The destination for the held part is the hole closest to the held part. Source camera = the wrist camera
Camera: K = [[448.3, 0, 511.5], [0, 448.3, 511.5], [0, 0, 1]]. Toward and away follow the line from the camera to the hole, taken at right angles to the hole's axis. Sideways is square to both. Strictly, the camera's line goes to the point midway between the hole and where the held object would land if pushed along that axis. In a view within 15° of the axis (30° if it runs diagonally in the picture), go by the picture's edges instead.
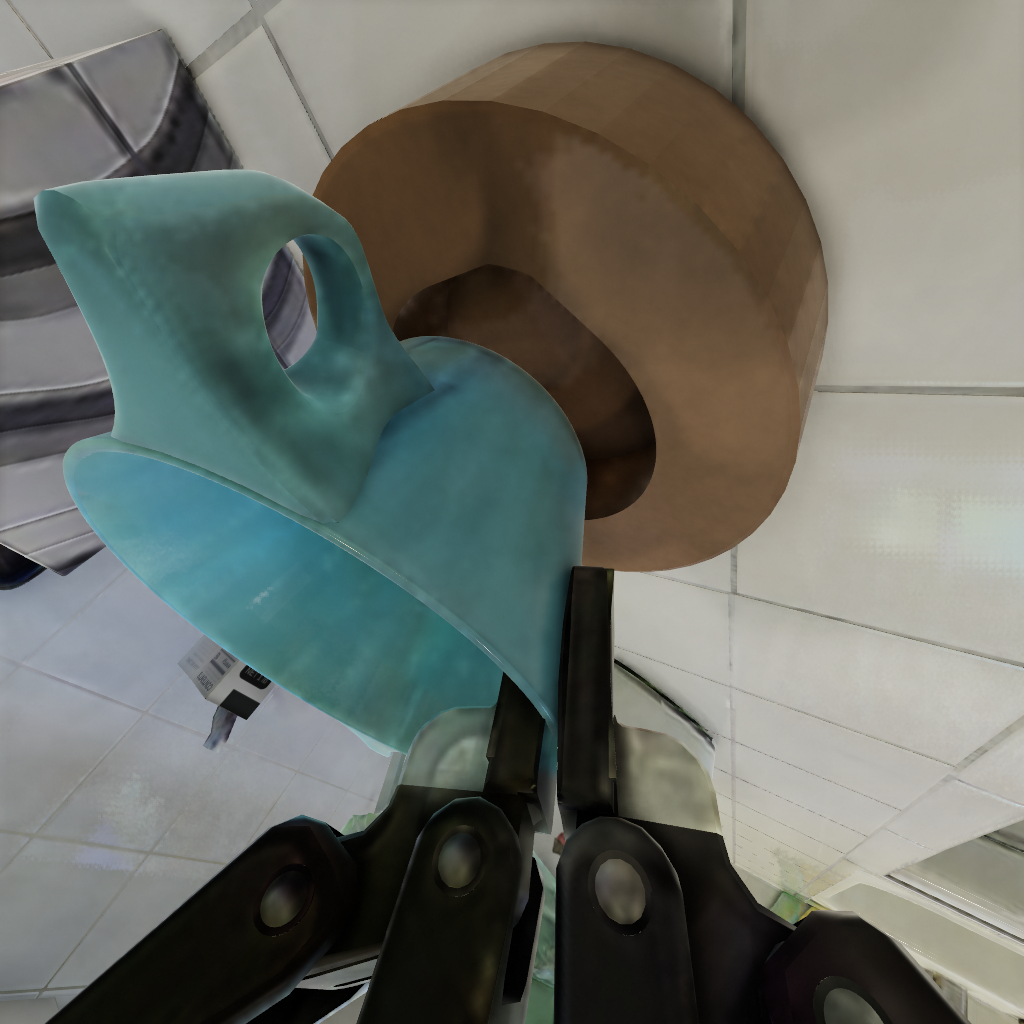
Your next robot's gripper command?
Tilt the held part's rear end 11° away from the camera, pivoting on its leading end. Move the held part 0.4 cm right and 0.5 cm toward the camera. Then slide it straight in.
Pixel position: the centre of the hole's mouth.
(511, 425)
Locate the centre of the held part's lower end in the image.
(471, 452)
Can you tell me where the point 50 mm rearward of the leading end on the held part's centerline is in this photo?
(364, 591)
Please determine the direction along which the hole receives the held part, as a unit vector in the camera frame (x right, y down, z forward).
[0.47, -0.74, 0.47]
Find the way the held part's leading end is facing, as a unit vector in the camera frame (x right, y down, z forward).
[0.39, -0.67, 0.63]
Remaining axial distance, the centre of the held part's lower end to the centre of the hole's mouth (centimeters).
1.2 cm
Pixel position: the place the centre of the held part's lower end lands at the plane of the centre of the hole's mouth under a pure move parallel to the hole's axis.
(493, 424)
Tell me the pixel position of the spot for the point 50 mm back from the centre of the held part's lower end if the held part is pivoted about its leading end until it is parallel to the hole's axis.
(357, 601)
